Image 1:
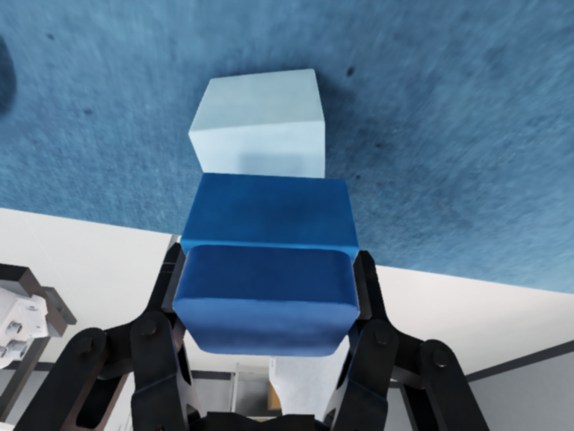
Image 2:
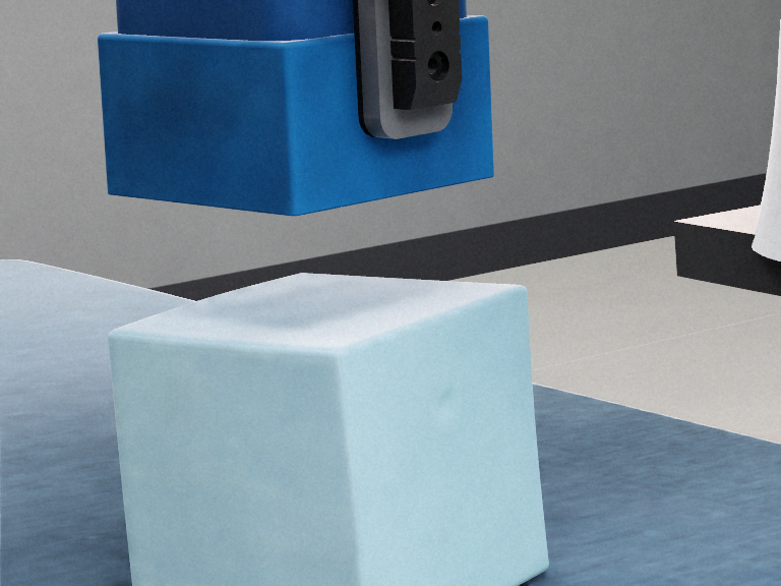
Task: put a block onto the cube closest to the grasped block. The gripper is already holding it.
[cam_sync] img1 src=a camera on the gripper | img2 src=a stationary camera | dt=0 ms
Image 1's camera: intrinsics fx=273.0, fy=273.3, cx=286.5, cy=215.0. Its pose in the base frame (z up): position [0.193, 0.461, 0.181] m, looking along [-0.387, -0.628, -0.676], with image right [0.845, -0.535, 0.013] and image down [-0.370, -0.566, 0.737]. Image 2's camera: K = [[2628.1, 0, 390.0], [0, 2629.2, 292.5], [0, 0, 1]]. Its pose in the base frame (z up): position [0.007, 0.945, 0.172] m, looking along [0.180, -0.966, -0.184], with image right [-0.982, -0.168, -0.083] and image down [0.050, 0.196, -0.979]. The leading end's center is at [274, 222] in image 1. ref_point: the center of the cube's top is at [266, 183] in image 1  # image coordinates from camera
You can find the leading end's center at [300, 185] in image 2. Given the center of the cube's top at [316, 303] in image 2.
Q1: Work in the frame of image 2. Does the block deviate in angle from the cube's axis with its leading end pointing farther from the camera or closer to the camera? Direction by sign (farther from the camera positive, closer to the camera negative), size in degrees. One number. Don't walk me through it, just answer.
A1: 0
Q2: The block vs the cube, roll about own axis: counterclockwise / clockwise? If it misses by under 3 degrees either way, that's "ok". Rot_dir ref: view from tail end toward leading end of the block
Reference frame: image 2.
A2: Clockwise
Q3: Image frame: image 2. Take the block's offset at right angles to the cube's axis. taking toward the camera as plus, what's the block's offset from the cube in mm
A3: -6 mm
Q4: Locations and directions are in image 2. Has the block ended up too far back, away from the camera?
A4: Yes
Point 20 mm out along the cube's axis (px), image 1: [265, 209]
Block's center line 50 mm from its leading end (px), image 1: [268, 320]
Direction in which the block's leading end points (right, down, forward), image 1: [0.02, -0.75, 0.66]
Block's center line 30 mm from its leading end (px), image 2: [293, 52]
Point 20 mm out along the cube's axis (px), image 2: [308, 215]
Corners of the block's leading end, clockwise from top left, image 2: [104, 194], [306, 158], [497, 176], [294, 217]
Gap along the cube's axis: 2.6 cm
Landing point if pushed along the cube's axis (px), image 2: [311, 299]
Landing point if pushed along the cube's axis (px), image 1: [274, 188]
